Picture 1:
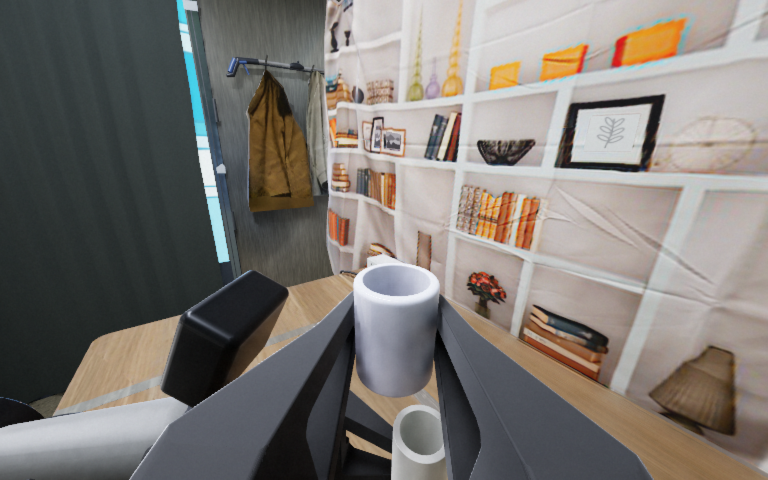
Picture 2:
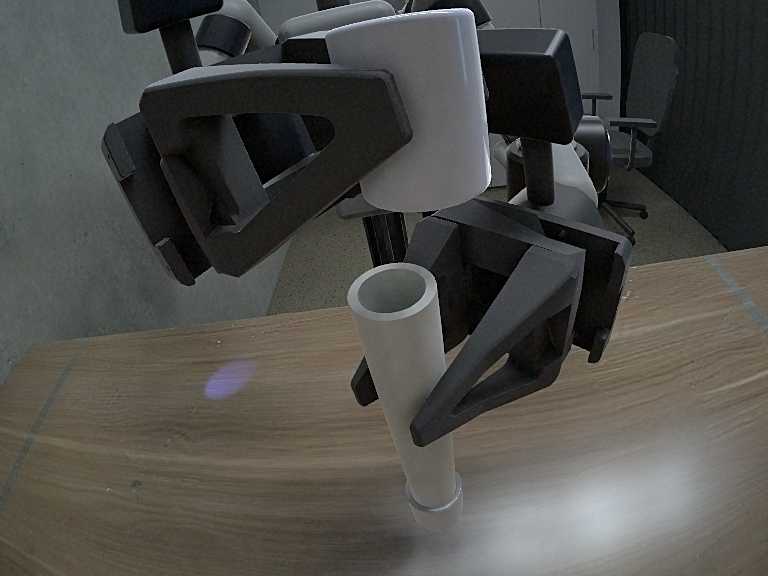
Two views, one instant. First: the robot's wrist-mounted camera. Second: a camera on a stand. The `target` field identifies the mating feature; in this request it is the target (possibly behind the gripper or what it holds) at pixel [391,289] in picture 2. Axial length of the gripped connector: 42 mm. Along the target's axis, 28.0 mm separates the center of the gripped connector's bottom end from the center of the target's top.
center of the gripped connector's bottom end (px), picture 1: (394, 365)
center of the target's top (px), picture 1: (422, 430)
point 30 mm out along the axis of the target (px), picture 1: (426, 376)
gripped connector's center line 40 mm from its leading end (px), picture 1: (396, 283)
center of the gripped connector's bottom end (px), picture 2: (426, 183)
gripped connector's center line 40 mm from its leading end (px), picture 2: (399, 26)
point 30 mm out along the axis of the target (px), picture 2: (370, 193)
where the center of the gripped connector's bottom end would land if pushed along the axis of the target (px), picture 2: (437, 270)
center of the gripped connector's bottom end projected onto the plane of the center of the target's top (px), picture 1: (392, 413)
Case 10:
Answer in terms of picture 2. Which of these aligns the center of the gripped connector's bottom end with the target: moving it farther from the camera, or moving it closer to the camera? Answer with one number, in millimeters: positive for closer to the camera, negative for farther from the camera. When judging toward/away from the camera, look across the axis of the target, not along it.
+5.3
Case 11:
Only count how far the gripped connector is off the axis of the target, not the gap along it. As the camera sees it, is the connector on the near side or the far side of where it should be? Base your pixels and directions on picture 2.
the far side
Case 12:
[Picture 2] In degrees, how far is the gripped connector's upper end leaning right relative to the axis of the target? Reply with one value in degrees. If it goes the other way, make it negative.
-1
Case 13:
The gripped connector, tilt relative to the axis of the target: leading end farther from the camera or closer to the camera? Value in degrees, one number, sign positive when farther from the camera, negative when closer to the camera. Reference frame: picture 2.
-1
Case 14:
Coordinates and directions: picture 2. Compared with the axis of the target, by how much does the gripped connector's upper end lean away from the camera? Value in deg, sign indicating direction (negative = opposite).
+1
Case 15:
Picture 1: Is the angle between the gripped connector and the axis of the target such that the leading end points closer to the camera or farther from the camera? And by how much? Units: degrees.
farther, 1°
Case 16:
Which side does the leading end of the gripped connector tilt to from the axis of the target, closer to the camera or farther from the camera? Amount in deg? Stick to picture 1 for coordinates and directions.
farther, 1°
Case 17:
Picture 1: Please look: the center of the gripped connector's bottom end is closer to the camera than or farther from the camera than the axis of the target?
farther
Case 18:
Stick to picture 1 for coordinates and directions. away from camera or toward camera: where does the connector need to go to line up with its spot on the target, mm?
toward camera, 6.2 mm
